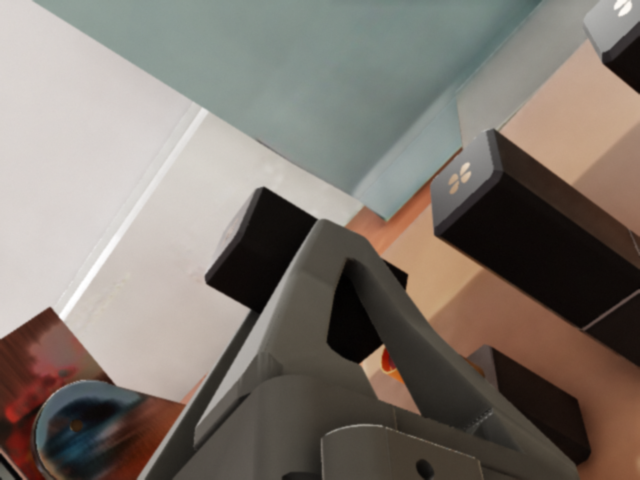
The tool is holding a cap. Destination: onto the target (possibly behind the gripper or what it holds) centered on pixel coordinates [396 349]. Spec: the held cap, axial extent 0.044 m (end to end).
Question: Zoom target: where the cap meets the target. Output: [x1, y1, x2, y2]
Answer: [230, 150, 500, 420]
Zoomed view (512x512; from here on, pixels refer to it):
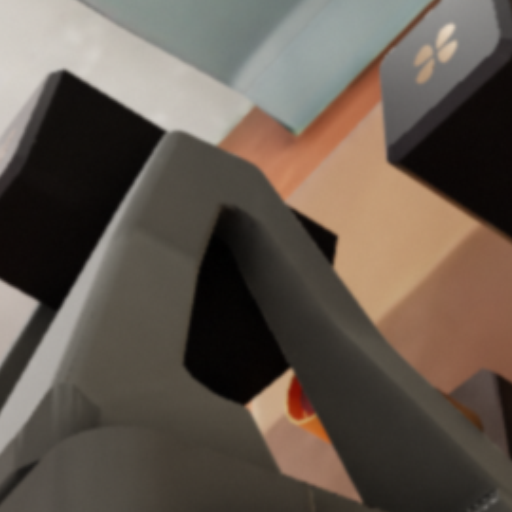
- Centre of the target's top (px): (315, 379)
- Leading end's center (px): (284, 322)
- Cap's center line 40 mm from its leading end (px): (26, 170)
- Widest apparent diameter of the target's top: 98 px
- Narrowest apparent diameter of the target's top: 46 px
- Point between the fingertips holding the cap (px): (164, 206)
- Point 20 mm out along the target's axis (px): (195, 309)
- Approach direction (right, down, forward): [0.81, 0.50, 0.31]
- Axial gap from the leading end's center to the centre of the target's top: 8.0 mm
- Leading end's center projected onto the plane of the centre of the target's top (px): (331, 349)

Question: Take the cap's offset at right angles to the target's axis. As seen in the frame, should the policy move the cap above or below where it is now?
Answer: Below

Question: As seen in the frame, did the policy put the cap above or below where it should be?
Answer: Above

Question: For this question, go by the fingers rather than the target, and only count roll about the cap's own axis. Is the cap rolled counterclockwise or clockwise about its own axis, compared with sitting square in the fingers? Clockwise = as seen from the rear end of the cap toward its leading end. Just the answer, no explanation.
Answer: Clockwise

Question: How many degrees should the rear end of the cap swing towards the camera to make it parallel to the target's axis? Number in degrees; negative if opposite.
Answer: 5

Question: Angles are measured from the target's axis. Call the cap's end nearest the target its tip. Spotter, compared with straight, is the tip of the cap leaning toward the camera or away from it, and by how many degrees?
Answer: Toward the camera, 5°
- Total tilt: 5°
